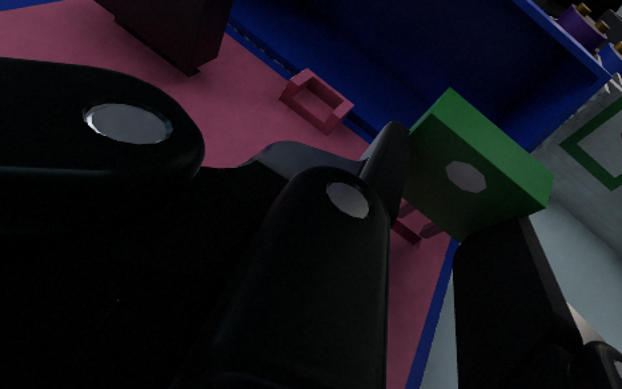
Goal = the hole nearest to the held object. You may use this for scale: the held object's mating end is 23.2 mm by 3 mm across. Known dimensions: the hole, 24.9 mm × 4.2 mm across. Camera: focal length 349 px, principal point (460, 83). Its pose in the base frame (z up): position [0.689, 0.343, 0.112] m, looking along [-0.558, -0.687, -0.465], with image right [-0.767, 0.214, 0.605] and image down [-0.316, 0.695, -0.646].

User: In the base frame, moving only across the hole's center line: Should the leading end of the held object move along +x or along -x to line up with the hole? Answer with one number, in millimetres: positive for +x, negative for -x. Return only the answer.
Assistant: 0

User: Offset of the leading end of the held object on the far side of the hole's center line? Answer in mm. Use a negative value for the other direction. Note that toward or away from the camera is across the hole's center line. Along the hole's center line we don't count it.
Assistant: 1

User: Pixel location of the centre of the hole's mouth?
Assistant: (389, 220)

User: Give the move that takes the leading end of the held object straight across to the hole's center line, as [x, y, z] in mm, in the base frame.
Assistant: [0.5, 0.3, 0.0]

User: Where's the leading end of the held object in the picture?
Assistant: (396, 215)

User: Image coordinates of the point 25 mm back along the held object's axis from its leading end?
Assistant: (432, 190)

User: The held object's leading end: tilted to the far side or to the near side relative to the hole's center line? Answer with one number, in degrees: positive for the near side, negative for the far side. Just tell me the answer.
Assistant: -15

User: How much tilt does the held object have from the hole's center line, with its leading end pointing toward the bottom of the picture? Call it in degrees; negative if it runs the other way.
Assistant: -4

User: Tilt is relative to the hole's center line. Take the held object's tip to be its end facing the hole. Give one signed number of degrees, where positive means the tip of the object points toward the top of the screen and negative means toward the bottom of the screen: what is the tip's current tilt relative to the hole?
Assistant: 4

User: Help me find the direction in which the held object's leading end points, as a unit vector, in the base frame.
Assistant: [-0.16, -0.22, -0.96]

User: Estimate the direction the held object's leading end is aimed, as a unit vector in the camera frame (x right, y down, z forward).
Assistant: [-0.51, 0.52, 0.69]

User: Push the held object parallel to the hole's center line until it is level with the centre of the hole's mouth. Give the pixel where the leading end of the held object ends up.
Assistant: (390, 219)

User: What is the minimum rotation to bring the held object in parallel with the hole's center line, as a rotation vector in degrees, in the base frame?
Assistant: [13, -9, 0]
